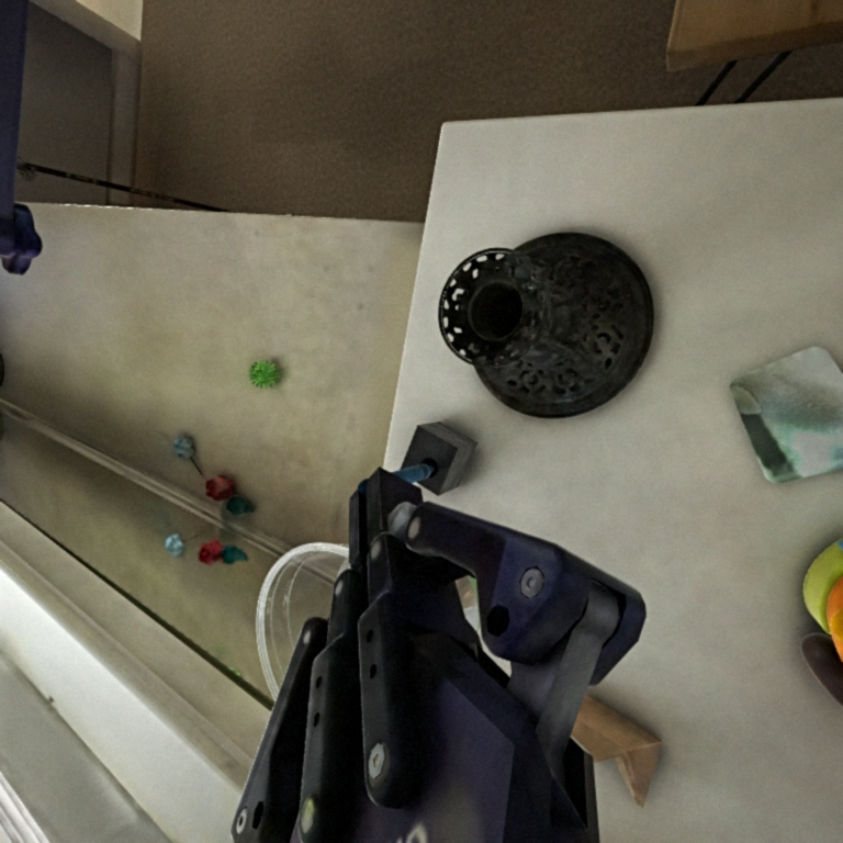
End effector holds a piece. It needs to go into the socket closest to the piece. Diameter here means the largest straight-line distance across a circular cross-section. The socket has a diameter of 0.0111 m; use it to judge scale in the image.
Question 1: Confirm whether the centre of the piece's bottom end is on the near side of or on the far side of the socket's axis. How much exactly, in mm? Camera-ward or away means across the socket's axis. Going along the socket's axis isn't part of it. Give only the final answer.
Near side, 1.5 mm

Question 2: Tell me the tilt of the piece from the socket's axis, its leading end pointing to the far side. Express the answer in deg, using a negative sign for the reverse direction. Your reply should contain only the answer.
11

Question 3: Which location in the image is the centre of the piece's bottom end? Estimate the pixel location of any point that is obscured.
(431, 469)

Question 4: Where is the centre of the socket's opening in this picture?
(428, 467)

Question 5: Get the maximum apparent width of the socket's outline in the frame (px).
20 px

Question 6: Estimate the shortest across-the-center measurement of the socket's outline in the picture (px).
17 px

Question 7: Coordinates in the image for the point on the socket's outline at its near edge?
(437, 464)

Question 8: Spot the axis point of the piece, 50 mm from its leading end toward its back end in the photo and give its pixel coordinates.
(396, 479)

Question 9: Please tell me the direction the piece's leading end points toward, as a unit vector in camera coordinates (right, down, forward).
[0.33, 0.00, 0.94]

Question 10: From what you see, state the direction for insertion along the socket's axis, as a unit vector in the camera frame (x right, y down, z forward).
[0.50, -0.07, 0.86]

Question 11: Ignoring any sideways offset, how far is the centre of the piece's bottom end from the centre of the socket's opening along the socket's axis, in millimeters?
0.5 mm

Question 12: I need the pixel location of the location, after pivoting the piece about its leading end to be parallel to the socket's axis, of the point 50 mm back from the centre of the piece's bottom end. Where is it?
(378, 486)

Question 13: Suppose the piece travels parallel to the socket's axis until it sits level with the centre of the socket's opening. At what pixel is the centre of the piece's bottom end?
(431, 468)
